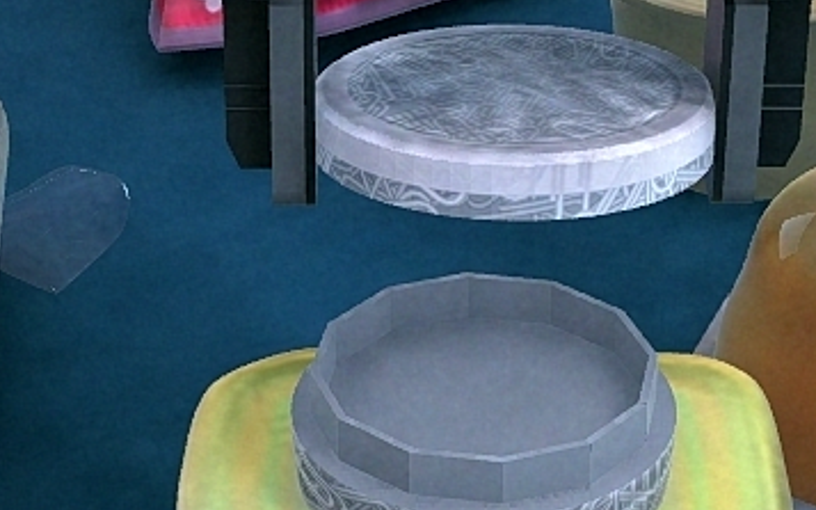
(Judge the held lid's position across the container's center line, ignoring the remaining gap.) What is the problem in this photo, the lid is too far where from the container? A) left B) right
B
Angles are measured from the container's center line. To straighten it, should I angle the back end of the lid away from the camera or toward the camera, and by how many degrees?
Toward the camera, 8 degrees
